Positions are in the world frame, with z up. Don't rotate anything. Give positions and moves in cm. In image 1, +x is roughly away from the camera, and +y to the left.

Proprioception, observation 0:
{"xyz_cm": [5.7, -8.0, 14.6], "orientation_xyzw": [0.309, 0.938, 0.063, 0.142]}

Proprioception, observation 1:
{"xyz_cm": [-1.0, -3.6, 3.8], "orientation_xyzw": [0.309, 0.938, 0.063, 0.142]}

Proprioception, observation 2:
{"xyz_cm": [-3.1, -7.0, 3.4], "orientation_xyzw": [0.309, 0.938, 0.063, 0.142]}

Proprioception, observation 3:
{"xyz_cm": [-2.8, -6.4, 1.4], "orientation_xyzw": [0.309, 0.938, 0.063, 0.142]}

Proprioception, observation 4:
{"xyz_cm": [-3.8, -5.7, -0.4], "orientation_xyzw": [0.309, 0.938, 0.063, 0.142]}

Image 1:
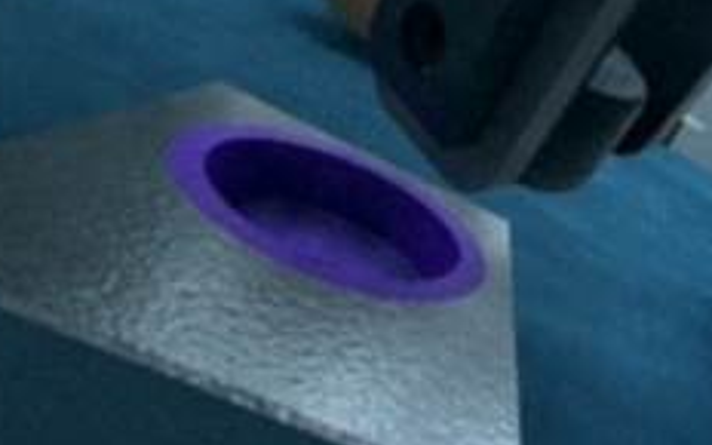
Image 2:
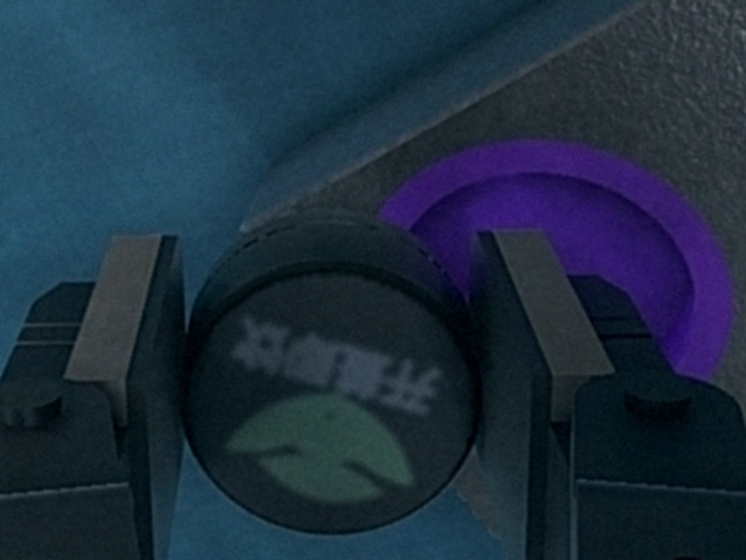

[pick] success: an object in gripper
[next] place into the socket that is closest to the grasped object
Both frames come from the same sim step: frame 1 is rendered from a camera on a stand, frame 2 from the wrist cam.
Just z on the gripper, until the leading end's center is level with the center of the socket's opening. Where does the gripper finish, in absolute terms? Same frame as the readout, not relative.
[-3.8, -5.7, -2.0]
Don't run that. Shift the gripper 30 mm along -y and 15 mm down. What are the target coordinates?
[-3.8, -8.7, -1.9]
